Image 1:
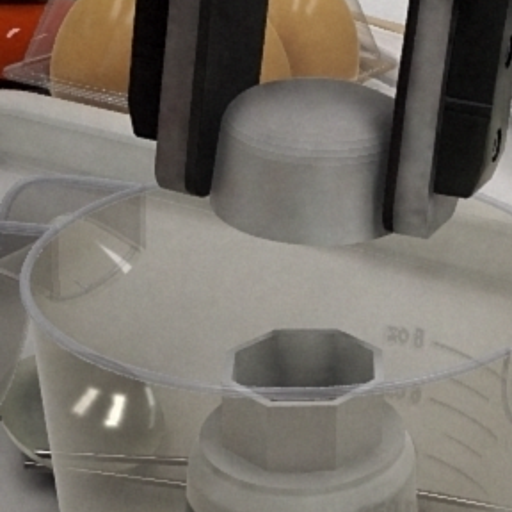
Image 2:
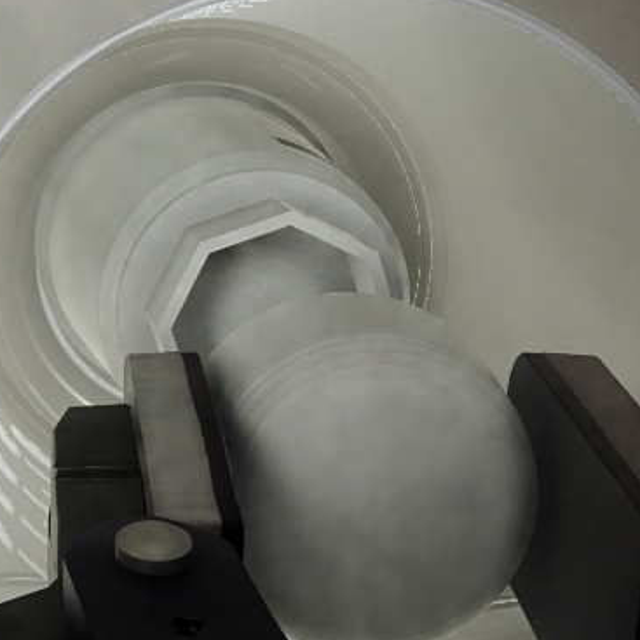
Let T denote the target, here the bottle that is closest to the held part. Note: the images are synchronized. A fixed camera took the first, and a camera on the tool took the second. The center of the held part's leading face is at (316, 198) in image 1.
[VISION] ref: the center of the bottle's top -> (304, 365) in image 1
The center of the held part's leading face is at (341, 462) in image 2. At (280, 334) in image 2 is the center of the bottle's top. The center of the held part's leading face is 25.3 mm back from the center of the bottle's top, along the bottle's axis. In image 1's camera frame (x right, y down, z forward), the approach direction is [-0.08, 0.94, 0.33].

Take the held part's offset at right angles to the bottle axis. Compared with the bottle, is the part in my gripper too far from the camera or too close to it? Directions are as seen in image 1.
It's too far from the camera.
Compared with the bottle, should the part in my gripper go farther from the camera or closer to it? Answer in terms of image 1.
It should go closer to the camera.
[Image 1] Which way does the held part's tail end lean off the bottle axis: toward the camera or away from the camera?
Toward
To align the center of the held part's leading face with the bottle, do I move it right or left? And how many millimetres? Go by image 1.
Left, 1.4 mm
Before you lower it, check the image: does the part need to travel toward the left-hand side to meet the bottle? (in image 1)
Yes
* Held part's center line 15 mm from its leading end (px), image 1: (319, 109)
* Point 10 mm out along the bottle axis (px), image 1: (305, 307)
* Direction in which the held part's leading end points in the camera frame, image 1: [-0.11, 0.92, 0.38]
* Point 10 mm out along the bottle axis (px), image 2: (299, 354)
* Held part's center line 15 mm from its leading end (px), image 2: (374, 503)
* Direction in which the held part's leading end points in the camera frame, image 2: [0.03, -0.13, 0.99]
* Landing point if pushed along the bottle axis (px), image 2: (289, 398)
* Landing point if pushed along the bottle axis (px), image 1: (314, 344)
